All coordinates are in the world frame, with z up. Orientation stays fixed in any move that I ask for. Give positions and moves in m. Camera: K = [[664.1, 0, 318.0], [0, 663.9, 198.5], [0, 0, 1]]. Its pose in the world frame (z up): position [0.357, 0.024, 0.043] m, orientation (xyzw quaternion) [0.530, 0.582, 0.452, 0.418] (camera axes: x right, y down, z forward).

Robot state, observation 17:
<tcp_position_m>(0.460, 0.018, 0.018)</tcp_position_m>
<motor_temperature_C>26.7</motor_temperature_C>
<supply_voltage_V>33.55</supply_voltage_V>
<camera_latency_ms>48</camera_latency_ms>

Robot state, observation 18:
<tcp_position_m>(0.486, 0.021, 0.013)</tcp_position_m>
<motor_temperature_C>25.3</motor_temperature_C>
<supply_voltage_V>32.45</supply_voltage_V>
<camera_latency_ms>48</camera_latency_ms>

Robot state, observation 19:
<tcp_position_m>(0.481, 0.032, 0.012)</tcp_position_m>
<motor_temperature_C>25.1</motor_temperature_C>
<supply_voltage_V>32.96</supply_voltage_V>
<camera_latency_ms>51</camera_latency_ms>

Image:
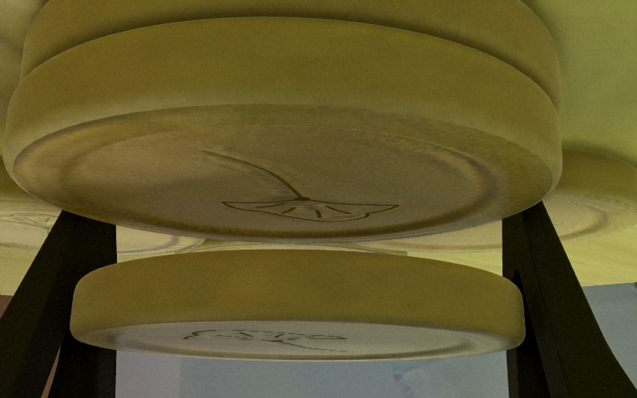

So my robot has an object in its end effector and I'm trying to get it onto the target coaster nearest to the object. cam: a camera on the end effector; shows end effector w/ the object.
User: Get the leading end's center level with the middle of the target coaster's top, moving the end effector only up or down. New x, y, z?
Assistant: (0.481, 0.032, 0.000)

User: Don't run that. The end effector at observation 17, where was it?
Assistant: (0.460, 0.018, 0.018)
